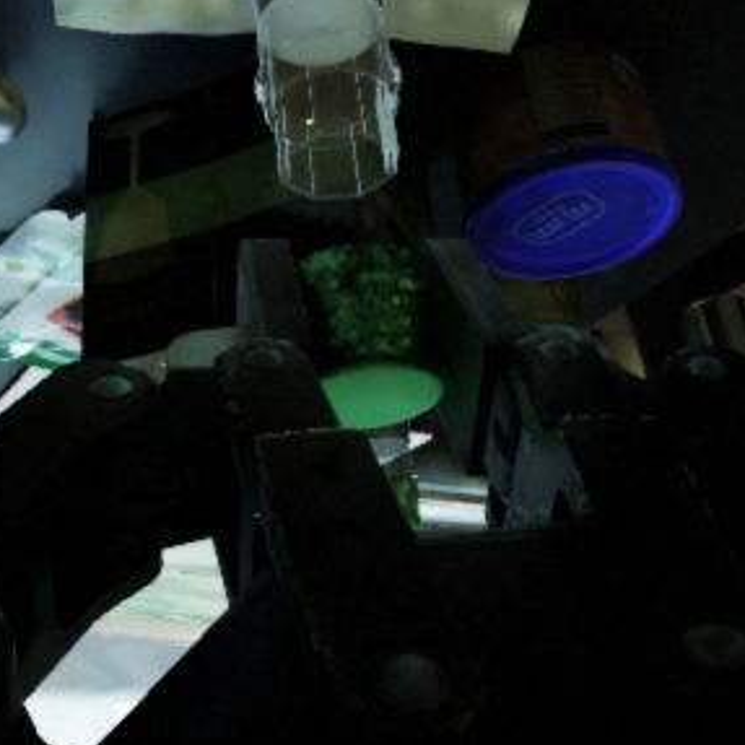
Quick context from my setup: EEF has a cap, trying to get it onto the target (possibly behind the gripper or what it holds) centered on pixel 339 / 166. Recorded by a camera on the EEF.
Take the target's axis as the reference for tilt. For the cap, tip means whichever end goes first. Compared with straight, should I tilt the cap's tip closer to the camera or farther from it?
Closer to the camera.

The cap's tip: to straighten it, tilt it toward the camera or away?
Toward, by 2°.

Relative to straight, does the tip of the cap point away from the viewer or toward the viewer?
away

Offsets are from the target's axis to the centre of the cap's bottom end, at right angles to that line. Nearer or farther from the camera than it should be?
farther

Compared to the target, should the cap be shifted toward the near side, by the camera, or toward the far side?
Toward the near side, 3.0 mm.
